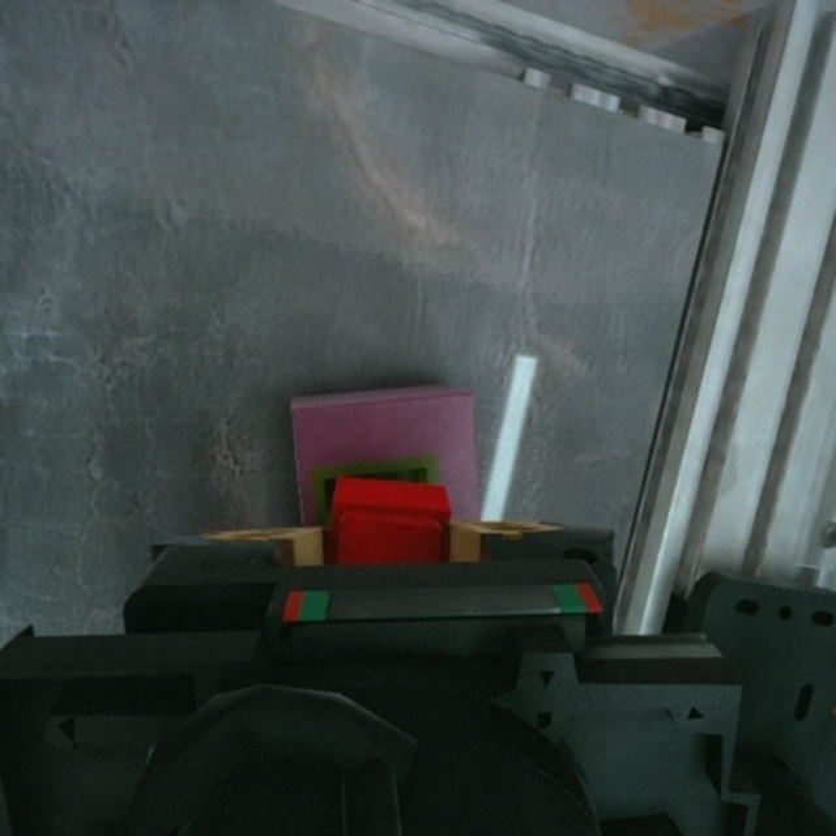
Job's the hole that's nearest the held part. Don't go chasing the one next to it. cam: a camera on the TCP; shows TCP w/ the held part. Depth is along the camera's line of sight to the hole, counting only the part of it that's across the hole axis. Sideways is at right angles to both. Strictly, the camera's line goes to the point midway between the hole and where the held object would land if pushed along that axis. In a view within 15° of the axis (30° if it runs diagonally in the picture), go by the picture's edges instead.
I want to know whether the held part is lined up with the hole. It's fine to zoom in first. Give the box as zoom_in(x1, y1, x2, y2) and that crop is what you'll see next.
zoom_in(240, 420, 480, 660)
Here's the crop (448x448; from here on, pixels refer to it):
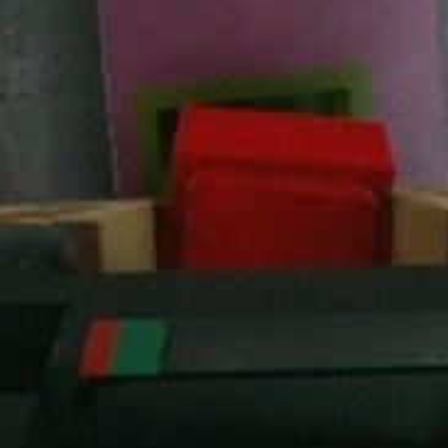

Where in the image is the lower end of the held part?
(274, 207)

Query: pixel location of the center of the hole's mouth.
(261, 192)

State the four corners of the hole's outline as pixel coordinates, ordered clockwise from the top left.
(155, 109), (349, 87), (362, 271), (172, 299)

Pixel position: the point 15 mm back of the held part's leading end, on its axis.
(274, 249)

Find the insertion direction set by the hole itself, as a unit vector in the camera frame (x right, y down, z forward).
[-0.21, -0.13, 0.97]

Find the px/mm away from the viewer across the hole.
5.8

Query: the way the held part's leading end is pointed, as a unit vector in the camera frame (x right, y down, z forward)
[-0.05, -0.24, 0.97]

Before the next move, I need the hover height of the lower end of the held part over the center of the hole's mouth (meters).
0.0093

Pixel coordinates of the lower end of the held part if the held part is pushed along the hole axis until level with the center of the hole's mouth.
(265, 190)

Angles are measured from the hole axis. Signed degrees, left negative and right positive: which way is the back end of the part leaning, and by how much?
-11°

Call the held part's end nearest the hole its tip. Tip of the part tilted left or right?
Right

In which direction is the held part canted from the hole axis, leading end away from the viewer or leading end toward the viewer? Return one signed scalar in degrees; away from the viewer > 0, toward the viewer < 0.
-2

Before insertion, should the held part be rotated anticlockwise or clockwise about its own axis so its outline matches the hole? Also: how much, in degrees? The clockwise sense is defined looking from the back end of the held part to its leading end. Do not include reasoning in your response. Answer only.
9° anticlockwise

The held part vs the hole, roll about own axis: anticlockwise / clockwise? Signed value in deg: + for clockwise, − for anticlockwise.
9

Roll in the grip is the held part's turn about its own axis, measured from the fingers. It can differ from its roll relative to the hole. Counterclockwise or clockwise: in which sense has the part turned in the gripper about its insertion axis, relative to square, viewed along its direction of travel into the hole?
Clockwise

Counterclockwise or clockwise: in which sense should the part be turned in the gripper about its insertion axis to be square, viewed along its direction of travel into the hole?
Counterclockwise
